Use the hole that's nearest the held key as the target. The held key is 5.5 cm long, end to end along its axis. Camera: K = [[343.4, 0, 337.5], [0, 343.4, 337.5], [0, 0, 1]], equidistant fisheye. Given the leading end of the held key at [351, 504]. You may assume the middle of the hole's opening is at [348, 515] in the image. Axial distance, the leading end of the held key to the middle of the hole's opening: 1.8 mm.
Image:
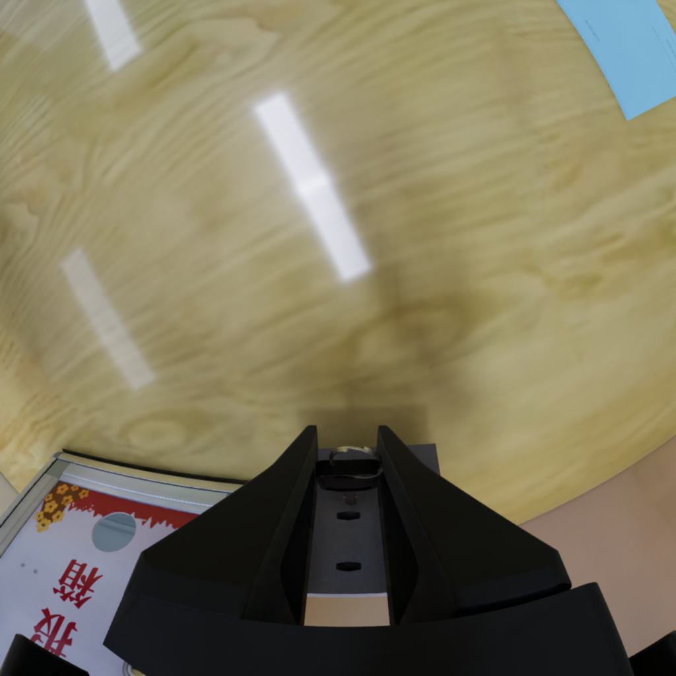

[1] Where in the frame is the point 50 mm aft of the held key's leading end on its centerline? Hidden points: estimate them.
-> [346, 458]

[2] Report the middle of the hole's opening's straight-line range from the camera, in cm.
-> 15.0 cm

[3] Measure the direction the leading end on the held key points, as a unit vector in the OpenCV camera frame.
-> [0.06, 0.69, 0.72]

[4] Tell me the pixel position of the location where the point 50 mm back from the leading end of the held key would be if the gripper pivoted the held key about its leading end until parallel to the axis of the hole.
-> [345, 453]

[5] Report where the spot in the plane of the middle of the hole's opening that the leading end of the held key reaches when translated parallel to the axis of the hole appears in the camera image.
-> [351, 505]

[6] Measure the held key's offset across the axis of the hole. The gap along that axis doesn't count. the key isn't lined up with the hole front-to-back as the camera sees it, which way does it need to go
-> forward, toward the camera

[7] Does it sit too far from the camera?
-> Yes.

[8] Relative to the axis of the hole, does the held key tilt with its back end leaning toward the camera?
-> Yes

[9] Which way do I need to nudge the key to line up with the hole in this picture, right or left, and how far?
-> Left, 1.8 mm

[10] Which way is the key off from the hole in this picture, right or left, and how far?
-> Right, 1.8 mm

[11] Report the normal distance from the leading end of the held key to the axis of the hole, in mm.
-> 4.9 mm
